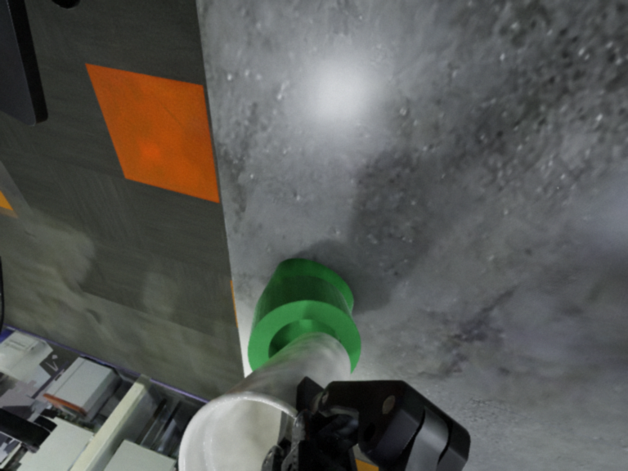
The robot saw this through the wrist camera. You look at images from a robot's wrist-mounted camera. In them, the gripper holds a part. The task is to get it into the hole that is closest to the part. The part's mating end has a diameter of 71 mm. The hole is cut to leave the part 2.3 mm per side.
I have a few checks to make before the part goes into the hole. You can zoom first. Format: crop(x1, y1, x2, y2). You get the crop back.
crop(160, 201, 430, 471)
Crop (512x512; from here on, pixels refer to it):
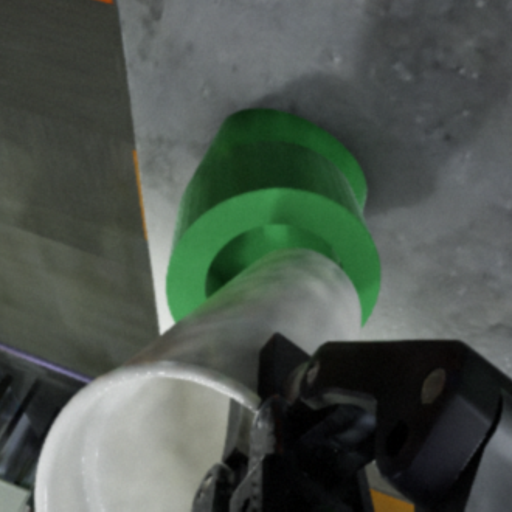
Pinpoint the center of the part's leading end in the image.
(298,309)
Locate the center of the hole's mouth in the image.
(275,285)
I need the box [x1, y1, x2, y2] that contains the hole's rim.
[204, 224, 343, 343]
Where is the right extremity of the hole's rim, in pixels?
(343,274)
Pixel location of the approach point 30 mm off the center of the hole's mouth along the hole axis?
(279,324)
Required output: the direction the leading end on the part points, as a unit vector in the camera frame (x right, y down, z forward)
[0.24, -0.01, 0.97]
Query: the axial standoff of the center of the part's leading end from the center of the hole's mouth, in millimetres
18
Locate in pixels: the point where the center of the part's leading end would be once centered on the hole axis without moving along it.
(277,308)
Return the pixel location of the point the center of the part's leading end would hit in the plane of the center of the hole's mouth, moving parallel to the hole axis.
(295,287)
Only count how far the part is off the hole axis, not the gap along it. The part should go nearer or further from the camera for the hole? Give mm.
Nearer, 3 mm.
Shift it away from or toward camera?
Toward
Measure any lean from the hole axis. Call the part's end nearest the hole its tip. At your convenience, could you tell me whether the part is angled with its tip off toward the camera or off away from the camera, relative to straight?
Away
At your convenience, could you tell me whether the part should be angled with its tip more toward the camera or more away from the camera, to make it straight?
Toward
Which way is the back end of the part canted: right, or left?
It's canted left.
